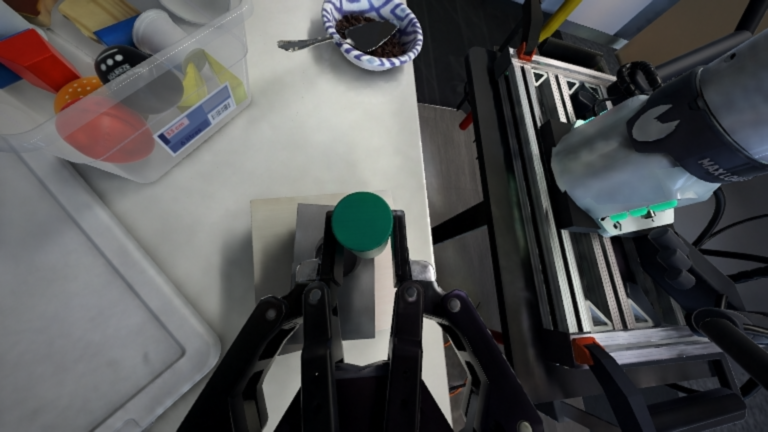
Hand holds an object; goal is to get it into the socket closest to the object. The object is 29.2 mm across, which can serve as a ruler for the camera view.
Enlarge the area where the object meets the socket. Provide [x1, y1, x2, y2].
[270, 170, 420, 320]
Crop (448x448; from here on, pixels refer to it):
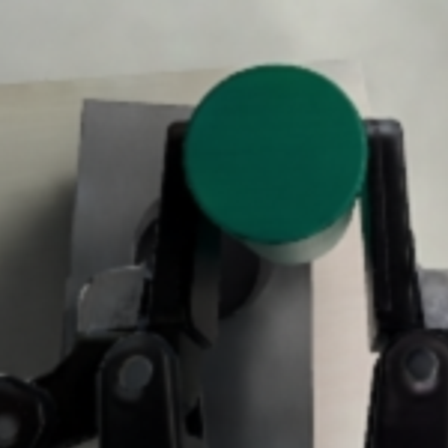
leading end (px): (292, 203)
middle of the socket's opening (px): (205, 249)
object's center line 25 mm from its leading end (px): (287, 186)
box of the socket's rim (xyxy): [132, 181, 275, 322]
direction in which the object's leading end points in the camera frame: [-0.02, 0.23, 0.97]
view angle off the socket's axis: 8.6°
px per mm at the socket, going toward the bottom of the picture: 4.3
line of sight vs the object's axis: 8.2°
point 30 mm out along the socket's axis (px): (217, 229)
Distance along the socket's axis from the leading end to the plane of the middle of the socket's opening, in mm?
Can't tell exactly when looking along the axis: roughly 0 to 19 mm. A look from the side would settle it.
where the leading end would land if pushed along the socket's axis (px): (288, 207)
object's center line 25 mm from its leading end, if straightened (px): (315, 179)
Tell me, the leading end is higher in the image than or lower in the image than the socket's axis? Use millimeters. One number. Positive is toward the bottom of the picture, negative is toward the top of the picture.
-11.1
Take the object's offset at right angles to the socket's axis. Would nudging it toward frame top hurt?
Yes
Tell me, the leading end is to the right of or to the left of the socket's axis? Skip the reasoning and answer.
right
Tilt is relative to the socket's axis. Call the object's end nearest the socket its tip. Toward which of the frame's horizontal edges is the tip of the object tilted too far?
Toward the top edge
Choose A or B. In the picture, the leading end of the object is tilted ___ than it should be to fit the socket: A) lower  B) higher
B
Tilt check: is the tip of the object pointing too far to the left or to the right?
right
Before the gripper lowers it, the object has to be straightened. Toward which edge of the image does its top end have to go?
Right
